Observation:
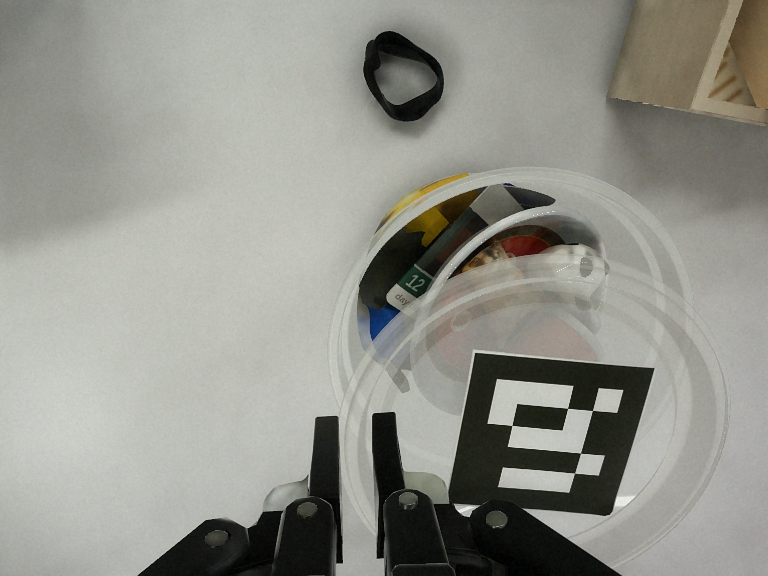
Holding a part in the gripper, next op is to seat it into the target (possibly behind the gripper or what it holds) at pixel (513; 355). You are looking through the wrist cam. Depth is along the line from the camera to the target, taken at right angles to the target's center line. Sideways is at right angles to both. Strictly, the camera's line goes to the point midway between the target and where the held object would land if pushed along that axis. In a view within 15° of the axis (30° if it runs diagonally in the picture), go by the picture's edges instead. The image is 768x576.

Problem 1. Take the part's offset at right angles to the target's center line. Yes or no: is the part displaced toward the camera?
No
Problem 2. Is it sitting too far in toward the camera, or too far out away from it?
Too far out away from it
